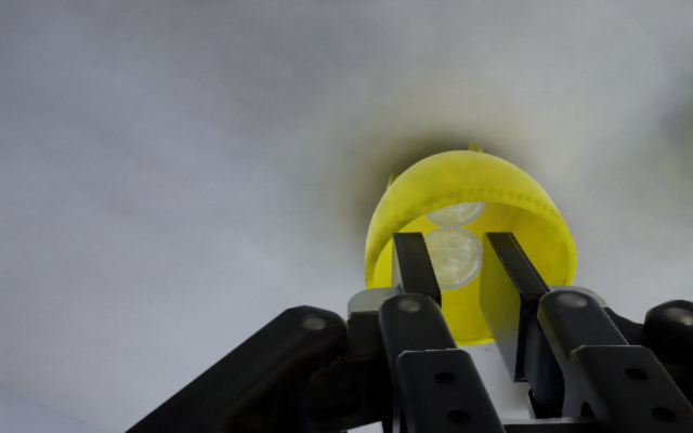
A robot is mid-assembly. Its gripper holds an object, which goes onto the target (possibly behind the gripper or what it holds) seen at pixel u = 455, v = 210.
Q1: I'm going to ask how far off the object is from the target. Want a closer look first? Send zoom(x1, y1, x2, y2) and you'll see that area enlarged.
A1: zoom(360, 140, 540, 320)
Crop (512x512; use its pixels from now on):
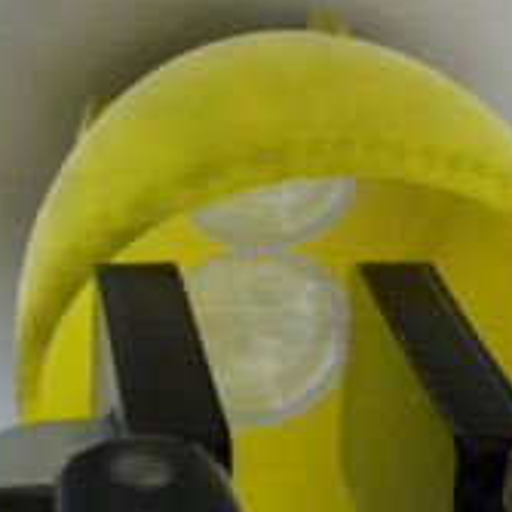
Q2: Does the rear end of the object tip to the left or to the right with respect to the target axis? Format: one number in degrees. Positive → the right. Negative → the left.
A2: +1.6
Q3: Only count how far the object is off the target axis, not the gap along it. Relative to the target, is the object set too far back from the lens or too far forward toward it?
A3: Too far forward toward the lens, 7.4 mm.
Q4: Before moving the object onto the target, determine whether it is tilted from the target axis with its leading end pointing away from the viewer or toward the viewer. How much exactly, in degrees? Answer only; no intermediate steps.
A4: away, 1.2°
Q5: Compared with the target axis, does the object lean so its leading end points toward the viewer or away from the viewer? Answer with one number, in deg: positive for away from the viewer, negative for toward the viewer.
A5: +1.2
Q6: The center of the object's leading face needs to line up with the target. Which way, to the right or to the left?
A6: right
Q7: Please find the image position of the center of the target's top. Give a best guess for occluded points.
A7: x=271, y=200
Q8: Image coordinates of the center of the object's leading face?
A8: x=244, y=320
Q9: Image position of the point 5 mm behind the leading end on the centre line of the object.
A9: x=252, y=355
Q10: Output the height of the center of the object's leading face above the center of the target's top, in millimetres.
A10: 25.5 mm
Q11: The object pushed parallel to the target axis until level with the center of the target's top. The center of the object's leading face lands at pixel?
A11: x=213, y=156
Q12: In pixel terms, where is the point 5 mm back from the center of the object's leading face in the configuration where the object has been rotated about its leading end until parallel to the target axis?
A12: x=251, y=356
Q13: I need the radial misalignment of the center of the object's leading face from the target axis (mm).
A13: 8.9 mm
